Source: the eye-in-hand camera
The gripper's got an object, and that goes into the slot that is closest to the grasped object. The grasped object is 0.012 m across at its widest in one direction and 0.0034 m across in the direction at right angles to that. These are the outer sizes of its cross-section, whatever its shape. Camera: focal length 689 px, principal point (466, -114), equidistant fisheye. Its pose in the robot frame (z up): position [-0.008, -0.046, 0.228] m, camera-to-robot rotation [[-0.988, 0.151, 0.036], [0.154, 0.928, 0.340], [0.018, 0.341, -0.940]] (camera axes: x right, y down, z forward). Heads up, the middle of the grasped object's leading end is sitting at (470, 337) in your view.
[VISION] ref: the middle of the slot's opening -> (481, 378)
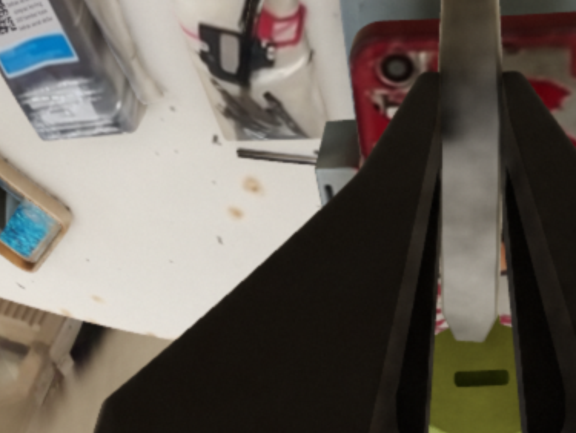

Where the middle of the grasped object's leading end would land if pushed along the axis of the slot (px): (470, 378)

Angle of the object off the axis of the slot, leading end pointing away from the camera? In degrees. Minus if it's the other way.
-1

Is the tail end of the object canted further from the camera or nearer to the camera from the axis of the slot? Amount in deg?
1° further
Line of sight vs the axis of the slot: 29°

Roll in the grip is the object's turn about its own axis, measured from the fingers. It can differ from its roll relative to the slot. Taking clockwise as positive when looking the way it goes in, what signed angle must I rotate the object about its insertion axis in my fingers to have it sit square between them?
-6°

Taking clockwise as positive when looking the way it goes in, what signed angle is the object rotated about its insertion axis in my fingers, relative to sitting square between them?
6°
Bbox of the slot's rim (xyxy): [453, 369, 509, 386]

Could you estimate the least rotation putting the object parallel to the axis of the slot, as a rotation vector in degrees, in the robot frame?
[-1, 0, 0]
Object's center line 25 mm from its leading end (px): (469, 270)

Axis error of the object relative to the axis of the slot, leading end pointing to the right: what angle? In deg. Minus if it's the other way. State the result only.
0

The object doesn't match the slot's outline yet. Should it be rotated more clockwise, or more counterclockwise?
It should be rotated more counterclockwise.

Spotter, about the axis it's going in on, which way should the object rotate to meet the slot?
Counterclockwise
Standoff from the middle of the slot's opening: 19.9 mm

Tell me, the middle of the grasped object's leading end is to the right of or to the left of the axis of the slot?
Left

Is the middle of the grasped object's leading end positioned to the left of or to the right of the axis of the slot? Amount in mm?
2.6 mm left

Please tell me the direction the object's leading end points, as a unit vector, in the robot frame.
[0.15, 0.99, 0.01]
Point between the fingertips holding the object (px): (470, 100)
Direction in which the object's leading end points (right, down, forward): [0.00, 0.94, 0.33]
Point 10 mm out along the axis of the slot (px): (481, 358)
